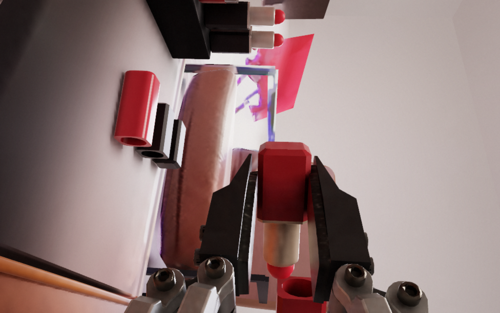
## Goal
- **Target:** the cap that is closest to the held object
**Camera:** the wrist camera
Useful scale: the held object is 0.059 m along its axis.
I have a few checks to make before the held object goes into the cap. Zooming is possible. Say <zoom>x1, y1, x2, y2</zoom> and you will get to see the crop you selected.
<zoom>160, 153, 320, 313</zoom>
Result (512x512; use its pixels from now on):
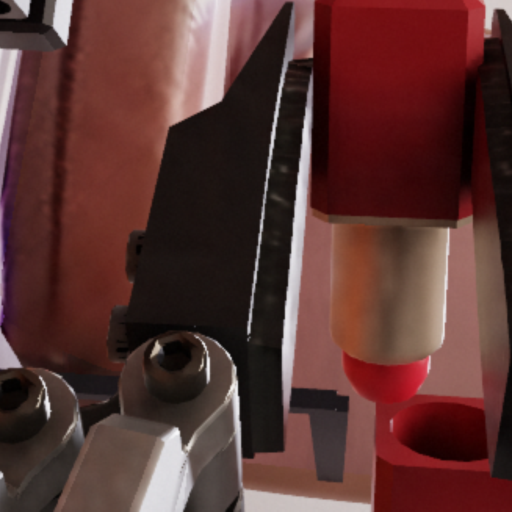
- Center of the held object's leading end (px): [384, 395]
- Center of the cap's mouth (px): [450, 430]
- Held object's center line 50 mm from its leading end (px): [396, 45]
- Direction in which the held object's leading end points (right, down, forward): [-0.01, 0.97, 0.23]
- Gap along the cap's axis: 4 mm
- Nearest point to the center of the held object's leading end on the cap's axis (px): [452, 401]
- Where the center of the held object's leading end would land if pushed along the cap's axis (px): [382, 424]

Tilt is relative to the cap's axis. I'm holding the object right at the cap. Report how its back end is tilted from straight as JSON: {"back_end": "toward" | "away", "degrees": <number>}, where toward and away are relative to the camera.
{"back_end": "toward", "degrees": 5.2}

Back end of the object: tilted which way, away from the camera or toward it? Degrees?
Toward the camera, 5.2°

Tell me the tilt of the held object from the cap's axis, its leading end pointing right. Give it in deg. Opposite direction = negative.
0.6

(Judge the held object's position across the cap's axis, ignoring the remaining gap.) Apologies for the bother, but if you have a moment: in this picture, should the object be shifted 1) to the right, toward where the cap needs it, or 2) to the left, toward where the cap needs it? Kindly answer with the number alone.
1
